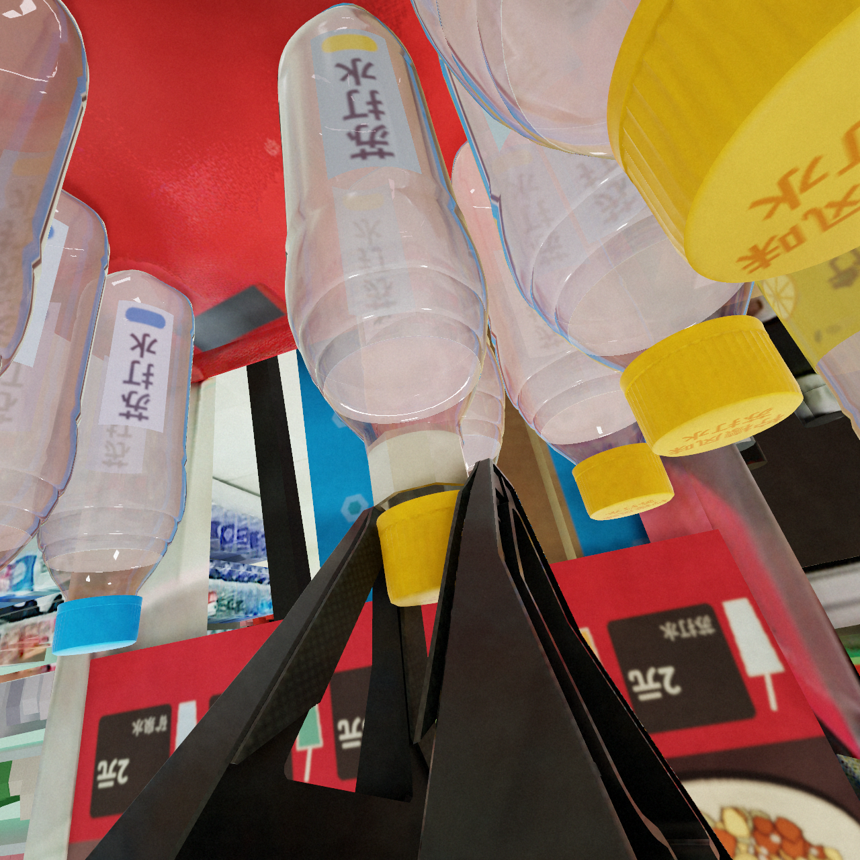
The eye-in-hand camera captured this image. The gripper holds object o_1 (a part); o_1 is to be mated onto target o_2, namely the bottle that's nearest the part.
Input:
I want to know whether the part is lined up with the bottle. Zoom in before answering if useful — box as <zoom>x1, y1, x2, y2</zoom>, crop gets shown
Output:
<zoom>340, 330, 590, 580</zoom>
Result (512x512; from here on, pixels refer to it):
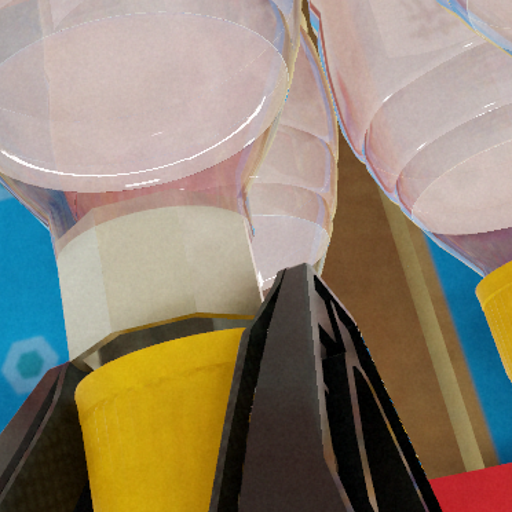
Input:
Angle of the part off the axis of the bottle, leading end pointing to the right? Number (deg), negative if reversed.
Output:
0
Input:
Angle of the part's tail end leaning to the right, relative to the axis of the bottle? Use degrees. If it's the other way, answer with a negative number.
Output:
0
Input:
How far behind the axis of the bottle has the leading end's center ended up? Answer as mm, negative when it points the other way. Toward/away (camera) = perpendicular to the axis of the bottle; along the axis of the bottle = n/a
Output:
-2.6
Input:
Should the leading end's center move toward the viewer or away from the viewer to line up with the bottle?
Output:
Away
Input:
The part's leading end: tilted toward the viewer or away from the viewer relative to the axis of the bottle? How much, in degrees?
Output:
1° away
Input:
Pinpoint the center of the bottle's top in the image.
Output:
[174, 349]
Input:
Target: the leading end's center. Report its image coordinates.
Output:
[206, 373]
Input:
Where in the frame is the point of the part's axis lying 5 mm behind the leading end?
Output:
[214, 415]
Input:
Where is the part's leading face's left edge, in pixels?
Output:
[76, 399]
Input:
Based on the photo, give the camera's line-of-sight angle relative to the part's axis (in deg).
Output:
75
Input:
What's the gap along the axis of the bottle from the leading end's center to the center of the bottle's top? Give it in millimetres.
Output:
4.4 mm
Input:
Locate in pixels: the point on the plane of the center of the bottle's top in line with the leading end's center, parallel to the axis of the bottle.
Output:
[199, 338]
